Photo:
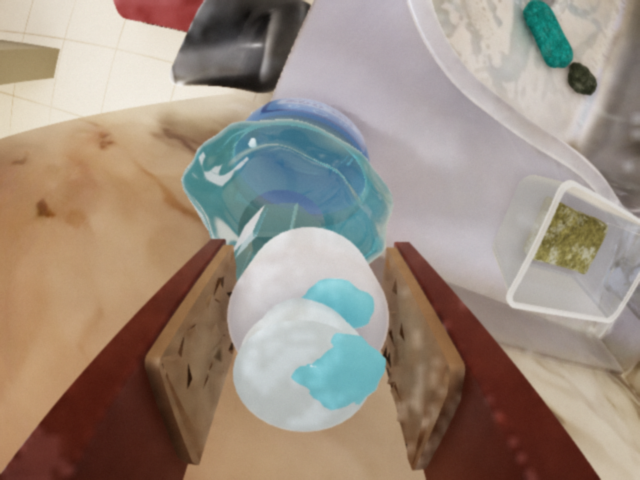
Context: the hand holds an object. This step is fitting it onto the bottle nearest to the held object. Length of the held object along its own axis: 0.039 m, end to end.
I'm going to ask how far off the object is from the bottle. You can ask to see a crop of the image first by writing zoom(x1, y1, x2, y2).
zoom(130, 120, 490, 480)
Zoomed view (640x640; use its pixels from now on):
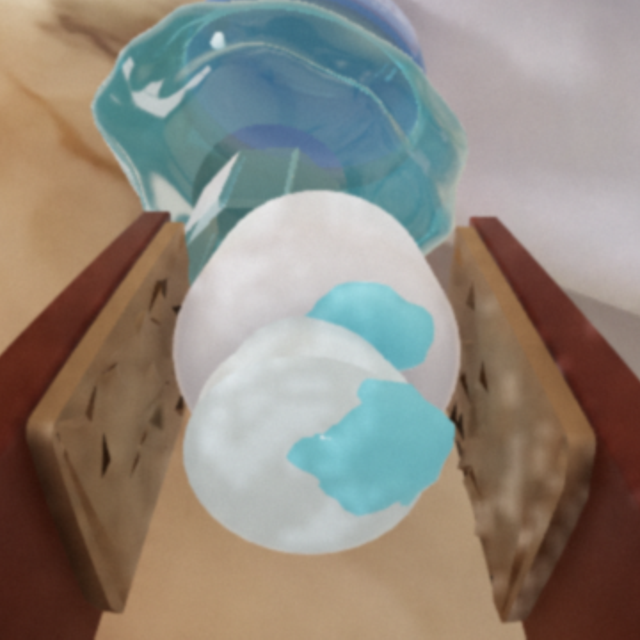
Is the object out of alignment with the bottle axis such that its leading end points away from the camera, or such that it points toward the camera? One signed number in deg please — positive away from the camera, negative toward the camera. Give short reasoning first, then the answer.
Leading end at x=318, y=302
30 mm back along its center line: x=313, y=412
If it were straight, that would be at x=309, y=478
The difference has a component of 56.8 px toward the camera
At about 6.88 px/mm, that's 56.8 / 6.88 = 8.3 mm
Its tail end leans asin(8.3 / 30) = 16° that way, so its leading end points away from the camera
Final answer: +16
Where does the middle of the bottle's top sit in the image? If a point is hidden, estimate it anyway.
x=259, y=271
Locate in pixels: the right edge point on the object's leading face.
x=429, y=317
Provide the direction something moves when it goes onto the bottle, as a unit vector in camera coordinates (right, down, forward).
[0.00, -0.45, 0.90]
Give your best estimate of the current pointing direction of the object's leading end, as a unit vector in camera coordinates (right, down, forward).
[-0.02, -0.18, 0.98]
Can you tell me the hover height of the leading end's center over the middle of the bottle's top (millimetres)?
7.0
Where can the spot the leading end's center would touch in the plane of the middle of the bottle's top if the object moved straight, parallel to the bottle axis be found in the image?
x=320, y=275
